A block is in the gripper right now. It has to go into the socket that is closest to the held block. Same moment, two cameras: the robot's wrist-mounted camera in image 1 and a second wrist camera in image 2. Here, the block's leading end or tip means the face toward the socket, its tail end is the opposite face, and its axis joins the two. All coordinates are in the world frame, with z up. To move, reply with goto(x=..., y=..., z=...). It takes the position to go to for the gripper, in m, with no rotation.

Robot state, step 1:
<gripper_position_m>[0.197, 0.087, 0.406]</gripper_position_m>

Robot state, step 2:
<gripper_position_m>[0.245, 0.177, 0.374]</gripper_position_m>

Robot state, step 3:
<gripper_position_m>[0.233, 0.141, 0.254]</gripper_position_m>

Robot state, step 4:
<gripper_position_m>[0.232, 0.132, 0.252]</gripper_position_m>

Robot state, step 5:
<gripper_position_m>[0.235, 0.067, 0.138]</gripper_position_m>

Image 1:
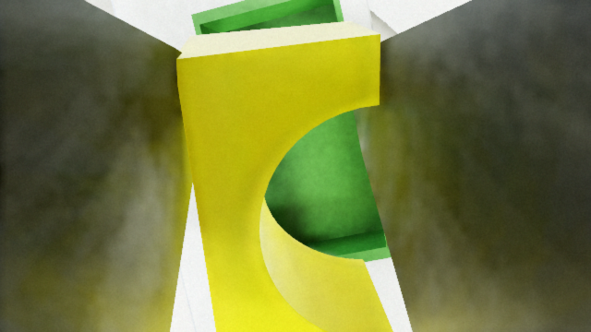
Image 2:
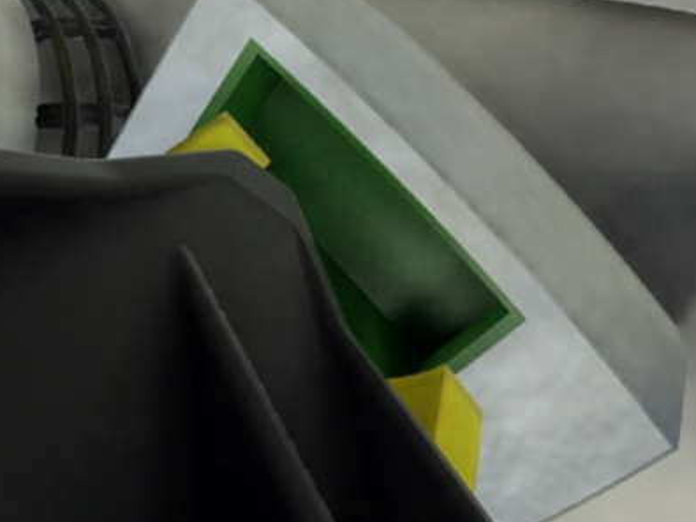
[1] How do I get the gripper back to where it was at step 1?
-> goto(x=0.197, y=0.087, z=0.406)
